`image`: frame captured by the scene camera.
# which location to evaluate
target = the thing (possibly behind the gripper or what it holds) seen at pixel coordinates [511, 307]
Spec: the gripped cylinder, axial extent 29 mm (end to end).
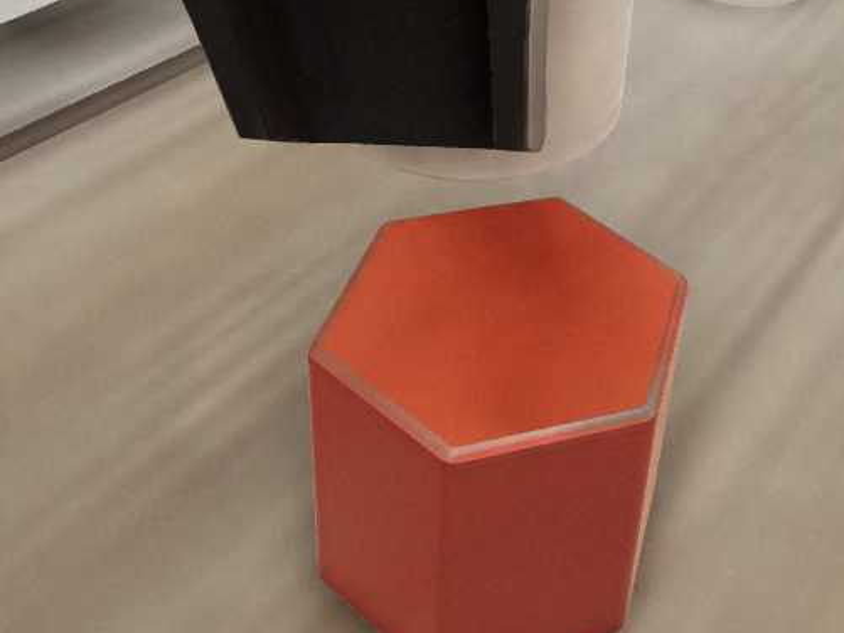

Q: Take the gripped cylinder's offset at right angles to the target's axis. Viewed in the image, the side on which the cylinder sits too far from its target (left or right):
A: Left

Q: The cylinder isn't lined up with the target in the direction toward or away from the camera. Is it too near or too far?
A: Too far

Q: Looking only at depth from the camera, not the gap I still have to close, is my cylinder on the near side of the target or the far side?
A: It's on the far side.
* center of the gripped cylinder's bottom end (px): (478, 97)
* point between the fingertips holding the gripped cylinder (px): (460, 33)
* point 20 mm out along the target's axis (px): (522, 169)
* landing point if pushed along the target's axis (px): (468, 289)
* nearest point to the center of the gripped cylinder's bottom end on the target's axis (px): (526, 116)
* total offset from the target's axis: 5.6 mm
